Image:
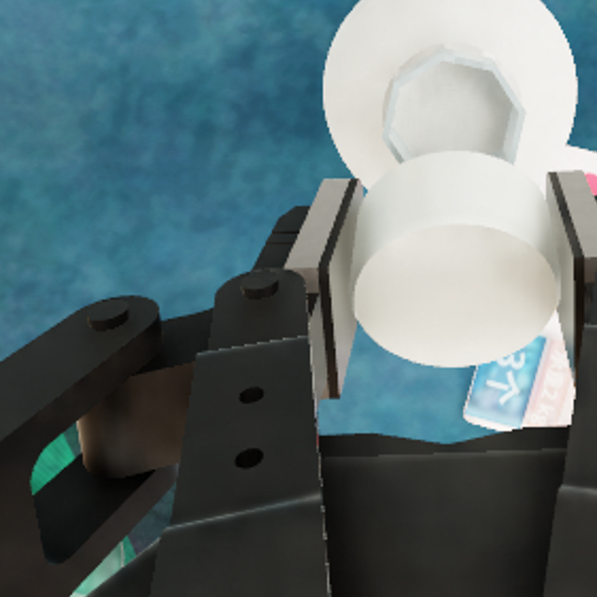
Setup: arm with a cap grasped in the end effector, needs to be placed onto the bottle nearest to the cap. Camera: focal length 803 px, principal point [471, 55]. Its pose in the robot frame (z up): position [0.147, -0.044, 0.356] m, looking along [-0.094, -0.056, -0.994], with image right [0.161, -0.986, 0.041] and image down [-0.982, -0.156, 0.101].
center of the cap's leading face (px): [454, 227]
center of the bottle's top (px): [453, 125]
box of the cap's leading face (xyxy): [357, 151, 550, 295]
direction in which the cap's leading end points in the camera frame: [-0.04, -0.51, 0.86]
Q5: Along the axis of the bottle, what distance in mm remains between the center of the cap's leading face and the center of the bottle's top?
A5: Unclear from nearly end-on: roughly 16 to 34 mm. A side view would settle it.
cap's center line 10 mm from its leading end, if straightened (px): [455, 246]
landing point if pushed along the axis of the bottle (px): [452, 198]
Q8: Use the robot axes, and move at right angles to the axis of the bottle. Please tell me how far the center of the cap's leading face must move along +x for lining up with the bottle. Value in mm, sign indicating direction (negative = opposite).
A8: 15
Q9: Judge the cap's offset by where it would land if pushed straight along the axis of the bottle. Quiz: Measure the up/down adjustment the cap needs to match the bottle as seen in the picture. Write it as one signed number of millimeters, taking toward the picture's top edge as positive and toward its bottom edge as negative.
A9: +16 mm
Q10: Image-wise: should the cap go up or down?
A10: Up
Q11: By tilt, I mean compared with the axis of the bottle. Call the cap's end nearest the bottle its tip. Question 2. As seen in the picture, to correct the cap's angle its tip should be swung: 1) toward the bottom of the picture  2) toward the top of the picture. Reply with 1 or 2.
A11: 1
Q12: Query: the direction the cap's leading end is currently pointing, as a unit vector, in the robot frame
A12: [0.42, 0.07, -0.91]
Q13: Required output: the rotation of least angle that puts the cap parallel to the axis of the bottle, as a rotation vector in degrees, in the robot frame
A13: [-4, 25, 0]
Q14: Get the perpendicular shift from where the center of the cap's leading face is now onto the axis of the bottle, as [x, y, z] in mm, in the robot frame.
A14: [15.4, 2.2, 0.0]
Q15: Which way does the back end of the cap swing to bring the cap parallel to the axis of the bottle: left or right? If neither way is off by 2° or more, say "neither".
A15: neither
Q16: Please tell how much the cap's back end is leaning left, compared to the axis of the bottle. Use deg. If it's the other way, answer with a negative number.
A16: 0
